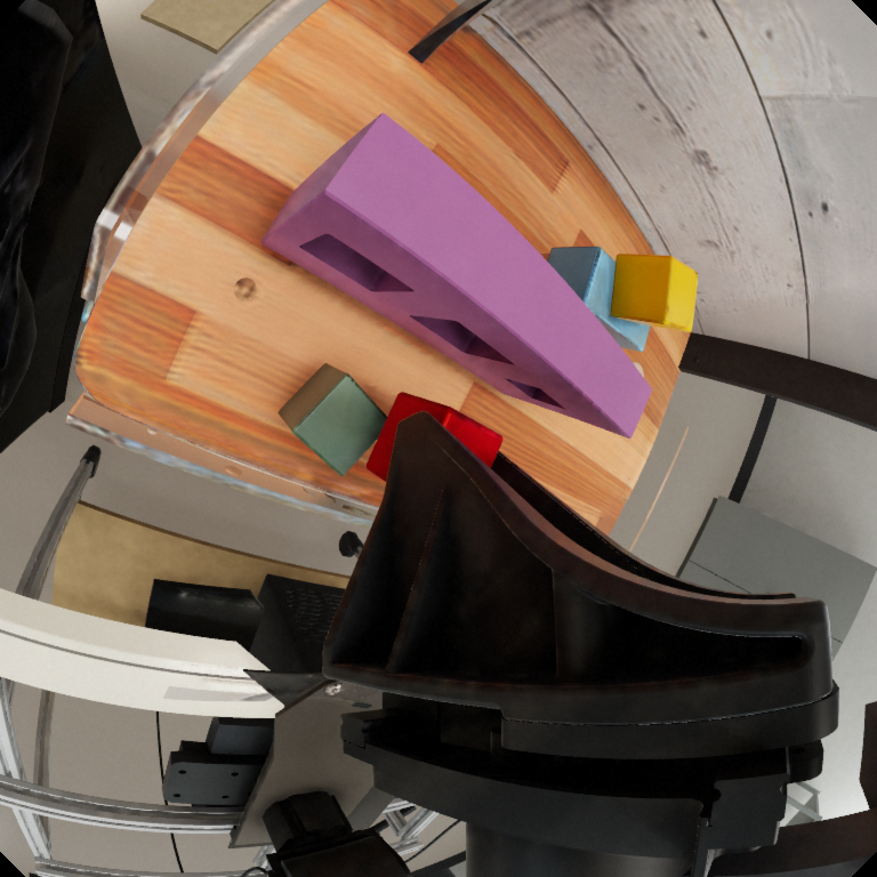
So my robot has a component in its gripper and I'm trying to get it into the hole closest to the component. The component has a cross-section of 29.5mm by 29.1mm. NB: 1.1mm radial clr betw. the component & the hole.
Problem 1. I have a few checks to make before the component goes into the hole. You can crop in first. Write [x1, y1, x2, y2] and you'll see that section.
[390, 250, 640, 500]
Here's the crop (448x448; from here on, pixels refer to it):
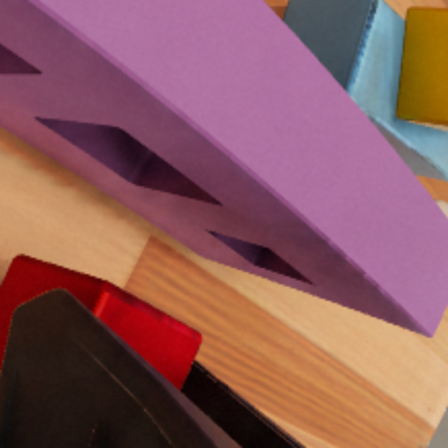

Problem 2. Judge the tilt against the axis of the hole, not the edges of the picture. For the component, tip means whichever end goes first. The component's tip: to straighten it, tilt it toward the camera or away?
Toward, by 3°.

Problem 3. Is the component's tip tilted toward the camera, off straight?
No.

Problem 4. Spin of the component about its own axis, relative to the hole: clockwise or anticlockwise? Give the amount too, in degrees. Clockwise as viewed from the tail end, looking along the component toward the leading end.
3° clockwise

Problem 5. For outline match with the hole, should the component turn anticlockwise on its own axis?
Yes

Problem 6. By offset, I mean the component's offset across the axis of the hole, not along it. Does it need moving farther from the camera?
Yes.

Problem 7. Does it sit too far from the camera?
No.

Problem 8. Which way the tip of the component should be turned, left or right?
It should be turned to the right.

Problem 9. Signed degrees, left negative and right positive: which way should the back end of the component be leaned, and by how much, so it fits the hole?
-3°
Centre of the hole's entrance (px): (126, 159)
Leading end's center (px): (110, 292)
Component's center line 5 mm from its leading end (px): (99, 315)
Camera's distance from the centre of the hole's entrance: 15.3 cm
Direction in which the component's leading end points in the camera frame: [0.41, -0.91, 0.02]
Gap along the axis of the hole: 25.9 mm
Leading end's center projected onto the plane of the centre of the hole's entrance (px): (170, 174)
